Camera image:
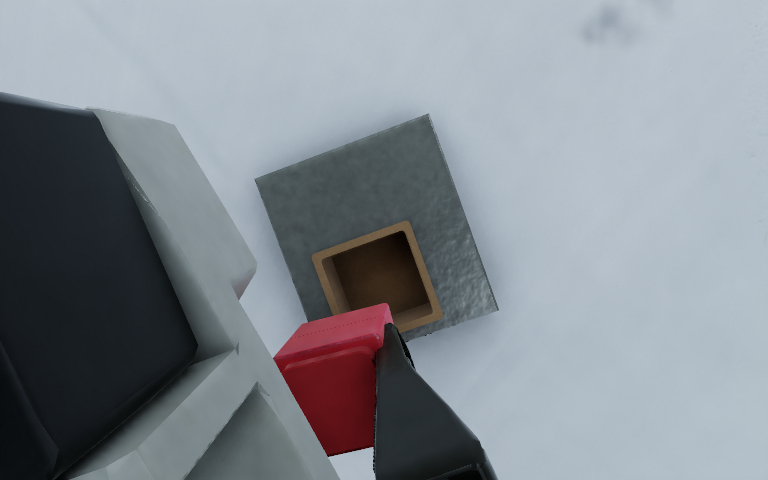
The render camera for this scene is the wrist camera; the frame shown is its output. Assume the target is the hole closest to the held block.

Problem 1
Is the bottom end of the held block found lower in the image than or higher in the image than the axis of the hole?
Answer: Lower
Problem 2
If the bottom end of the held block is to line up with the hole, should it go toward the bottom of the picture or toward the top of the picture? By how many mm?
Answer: Up, 19.6 mm
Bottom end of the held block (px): (355, 356)
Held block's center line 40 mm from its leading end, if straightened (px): (340, 399)
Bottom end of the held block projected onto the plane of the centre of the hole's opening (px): (363, 334)
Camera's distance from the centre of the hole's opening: 21.7 cm
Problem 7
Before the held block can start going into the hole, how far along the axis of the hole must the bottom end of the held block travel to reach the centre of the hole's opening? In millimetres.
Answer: Can't tell exactly from nearly end-on: roughly 25 to 47 mm. A side view would settle it.
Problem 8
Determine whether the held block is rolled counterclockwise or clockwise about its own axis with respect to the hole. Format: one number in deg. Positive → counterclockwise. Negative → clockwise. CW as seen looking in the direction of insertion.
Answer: -4.8
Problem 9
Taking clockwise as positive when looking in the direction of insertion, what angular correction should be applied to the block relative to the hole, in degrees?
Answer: -4.8°
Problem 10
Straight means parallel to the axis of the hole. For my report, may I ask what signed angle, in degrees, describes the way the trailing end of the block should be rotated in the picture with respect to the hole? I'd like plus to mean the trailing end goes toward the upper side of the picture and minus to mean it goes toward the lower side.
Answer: +2.2°
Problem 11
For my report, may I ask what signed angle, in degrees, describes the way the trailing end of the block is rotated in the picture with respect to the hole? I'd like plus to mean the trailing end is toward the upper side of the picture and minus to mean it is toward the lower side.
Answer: -2.2°
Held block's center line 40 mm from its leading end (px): (336, 404)
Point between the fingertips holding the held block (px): (342, 356)
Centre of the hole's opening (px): (377, 286)
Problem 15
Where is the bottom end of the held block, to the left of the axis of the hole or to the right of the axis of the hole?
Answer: Left
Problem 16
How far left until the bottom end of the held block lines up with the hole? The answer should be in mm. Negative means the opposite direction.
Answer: -5.4
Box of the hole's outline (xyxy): [320, 229, 434, 341]
